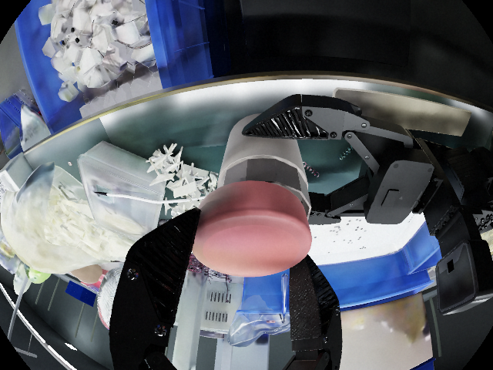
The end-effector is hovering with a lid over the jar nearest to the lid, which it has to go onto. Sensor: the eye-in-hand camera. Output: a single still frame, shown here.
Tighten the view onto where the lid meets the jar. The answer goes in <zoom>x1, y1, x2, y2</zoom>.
<zoom>160, 120, 360, 320</zoom>
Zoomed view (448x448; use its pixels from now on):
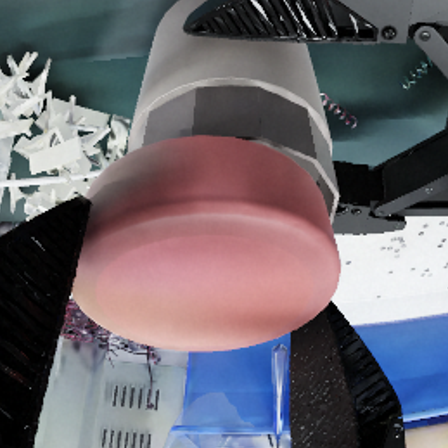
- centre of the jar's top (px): (229, 216)
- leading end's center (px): (203, 230)
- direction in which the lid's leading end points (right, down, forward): [-0.01, -0.63, 0.77]
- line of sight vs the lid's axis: 50°
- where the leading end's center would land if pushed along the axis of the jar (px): (203, 217)
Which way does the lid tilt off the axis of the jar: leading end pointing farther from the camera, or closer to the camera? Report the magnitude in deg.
farther, 4°
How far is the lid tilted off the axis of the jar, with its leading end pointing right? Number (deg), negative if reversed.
-4
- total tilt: 6°
